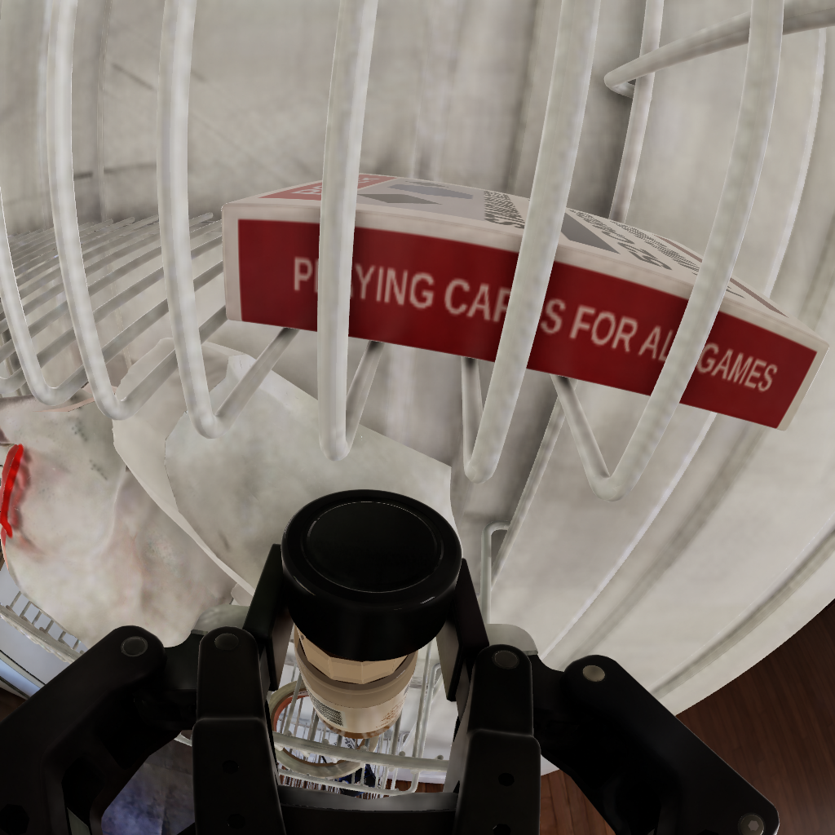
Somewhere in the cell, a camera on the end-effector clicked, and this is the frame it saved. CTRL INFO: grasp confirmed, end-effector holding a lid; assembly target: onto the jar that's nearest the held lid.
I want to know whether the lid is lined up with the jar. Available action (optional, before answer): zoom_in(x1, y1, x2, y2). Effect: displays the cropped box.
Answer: zoom_in(290, 520, 540, 770)
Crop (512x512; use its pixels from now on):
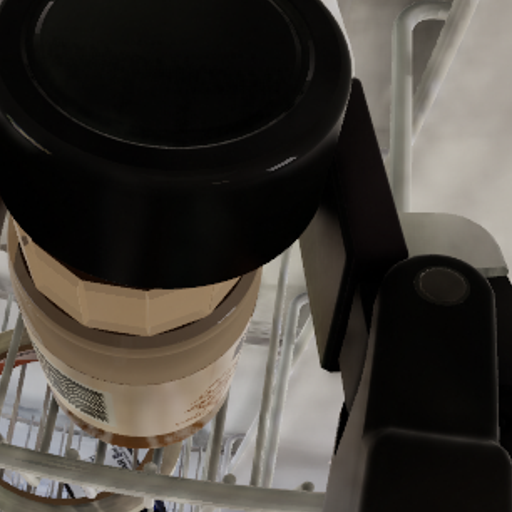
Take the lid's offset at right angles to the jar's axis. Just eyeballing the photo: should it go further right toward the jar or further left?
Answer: It should go further left.
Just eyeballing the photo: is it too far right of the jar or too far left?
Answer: It's too far right.
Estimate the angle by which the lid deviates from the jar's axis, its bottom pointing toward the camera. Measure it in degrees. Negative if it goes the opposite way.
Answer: 10.2
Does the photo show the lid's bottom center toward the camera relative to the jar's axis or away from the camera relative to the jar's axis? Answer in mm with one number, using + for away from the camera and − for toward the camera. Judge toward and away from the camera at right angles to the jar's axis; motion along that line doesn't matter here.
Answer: -3.7
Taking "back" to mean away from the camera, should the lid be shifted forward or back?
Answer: back
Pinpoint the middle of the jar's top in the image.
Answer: (134, 183)
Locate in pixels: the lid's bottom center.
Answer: (159, 151)
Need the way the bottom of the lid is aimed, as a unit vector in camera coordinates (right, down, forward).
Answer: [-0.12, 0.90, 0.41]
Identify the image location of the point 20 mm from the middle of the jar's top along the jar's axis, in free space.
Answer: (135, 110)
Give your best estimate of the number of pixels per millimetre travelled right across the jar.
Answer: 6.8
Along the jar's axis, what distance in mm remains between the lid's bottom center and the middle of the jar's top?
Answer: 15.9 mm
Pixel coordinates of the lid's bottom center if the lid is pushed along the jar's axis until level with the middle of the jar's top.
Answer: (156, 205)
